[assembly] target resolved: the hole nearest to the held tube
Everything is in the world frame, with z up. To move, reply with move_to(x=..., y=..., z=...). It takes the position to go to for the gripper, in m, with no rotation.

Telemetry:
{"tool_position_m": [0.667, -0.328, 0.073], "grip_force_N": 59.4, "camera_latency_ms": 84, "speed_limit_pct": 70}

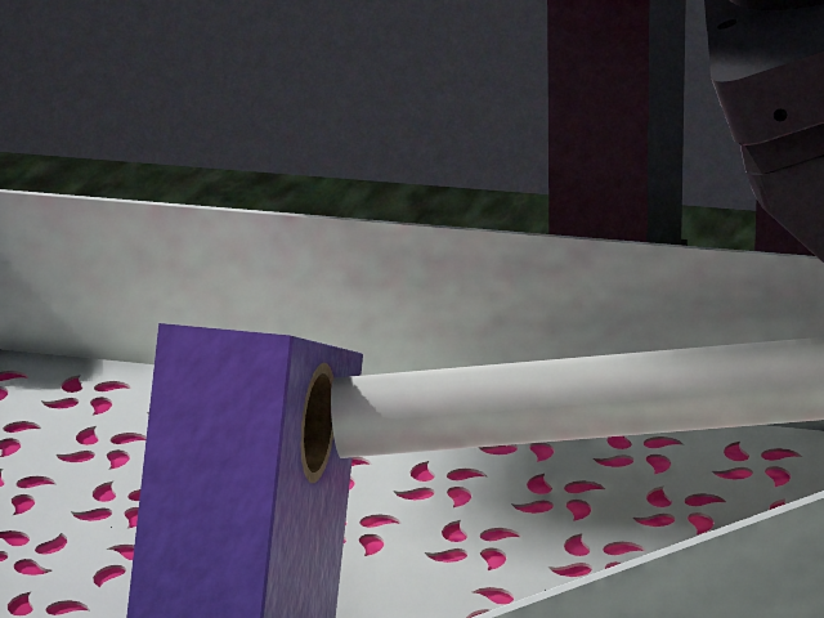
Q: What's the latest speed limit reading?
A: 70%
